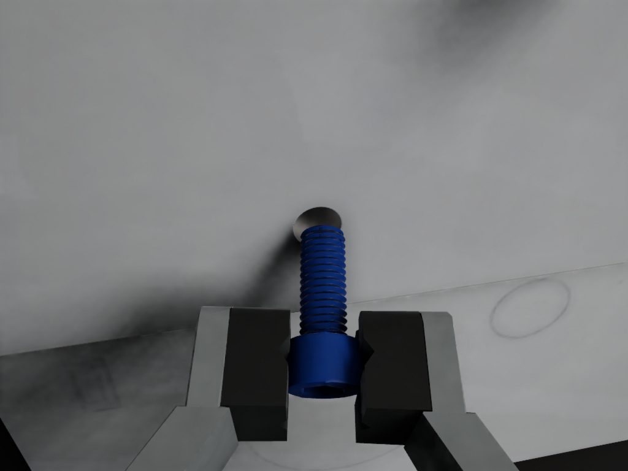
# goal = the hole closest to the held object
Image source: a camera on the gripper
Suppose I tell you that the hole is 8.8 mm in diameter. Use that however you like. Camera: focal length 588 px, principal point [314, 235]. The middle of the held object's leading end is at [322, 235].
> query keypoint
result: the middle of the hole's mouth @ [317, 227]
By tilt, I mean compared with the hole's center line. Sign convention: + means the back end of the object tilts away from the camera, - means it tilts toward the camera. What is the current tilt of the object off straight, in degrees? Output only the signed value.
+21
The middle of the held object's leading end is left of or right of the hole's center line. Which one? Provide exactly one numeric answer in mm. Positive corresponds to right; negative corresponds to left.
0.4
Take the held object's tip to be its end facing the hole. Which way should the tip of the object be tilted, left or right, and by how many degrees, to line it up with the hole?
Left, 16 degrees
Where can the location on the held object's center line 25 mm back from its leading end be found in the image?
[323, 371]
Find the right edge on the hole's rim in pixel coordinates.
[340, 219]
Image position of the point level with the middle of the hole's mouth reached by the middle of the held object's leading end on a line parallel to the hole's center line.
[319, 225]
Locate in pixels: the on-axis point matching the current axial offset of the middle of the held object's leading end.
[320, 236]
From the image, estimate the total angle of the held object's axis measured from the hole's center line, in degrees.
26°
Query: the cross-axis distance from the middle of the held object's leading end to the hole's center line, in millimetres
0.5 mm
